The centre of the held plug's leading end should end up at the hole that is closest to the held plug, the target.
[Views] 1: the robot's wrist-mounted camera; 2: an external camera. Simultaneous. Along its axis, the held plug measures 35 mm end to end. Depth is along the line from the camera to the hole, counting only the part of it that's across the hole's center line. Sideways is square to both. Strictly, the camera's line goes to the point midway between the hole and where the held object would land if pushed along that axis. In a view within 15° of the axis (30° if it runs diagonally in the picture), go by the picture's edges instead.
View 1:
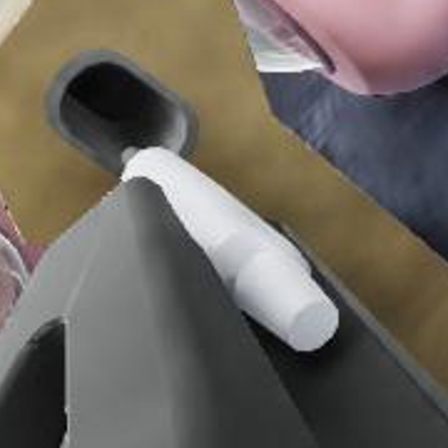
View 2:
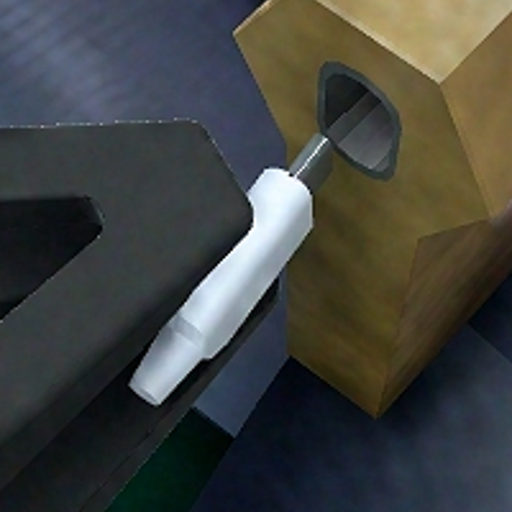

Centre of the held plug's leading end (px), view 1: (152, 171)
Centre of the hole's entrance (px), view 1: (124, 120)
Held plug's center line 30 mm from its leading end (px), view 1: (283, 297)
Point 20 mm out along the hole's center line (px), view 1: (161, 190)
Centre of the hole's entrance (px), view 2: (357, 123)
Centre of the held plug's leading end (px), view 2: (323, 153)
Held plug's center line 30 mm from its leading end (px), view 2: (168, 360)
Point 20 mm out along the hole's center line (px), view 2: (237, 243)
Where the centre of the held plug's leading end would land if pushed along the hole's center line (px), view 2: (339, 137)
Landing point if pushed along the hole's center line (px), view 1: (147, 162)
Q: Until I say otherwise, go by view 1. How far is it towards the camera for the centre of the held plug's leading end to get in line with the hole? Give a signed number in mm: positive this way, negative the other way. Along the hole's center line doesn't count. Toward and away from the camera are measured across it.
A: +6
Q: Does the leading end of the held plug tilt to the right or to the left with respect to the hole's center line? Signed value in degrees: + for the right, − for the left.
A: -8
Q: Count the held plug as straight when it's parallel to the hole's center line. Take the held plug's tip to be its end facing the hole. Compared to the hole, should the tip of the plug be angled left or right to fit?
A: Right.
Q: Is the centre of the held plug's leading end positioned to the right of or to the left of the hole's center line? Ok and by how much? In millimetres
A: 0 mm
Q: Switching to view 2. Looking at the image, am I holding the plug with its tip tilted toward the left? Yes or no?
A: Yes
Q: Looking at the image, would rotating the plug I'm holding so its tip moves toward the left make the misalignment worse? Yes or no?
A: Yes
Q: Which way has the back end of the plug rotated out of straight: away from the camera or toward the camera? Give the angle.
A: Away from the camera, 2°
